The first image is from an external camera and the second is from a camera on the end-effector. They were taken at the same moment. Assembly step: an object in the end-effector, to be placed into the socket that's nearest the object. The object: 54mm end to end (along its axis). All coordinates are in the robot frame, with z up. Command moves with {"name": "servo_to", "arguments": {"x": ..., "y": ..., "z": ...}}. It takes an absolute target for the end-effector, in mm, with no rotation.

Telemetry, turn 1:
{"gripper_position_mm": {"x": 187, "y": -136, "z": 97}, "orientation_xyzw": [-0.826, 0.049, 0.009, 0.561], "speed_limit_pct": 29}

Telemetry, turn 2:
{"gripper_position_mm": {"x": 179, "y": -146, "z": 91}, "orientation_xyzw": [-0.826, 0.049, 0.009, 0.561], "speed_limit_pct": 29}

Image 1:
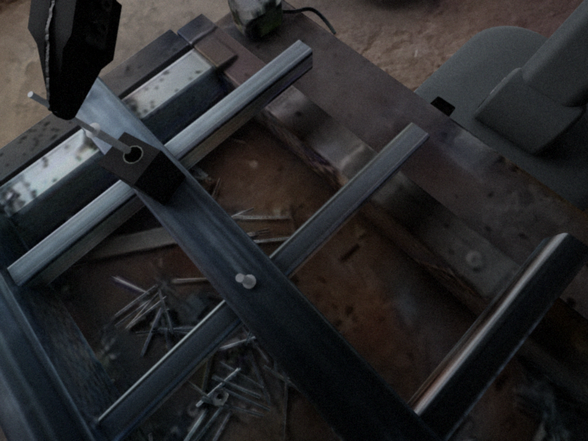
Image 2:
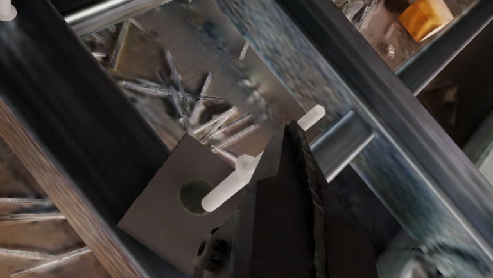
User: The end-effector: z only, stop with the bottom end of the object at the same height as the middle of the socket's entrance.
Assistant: {"name": "servo_to", "arguments": {"x": 179, "y": -146, "z": 90}}
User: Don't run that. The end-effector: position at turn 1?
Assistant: {"x": 187, "y": -136, "z": 97}
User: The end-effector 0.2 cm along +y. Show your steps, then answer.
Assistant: Now at {"x": 179, "y": -146, "z": 91}
Move by {"x": 0, "y": 2, "z": 0}
x: 179 + 0 = 179
y: -146 + 2 = -144
z: 91 + 0 = 91
=> {"name": "servo_to", "arguments": {"x": 179, "y": -144, "z": 91}}
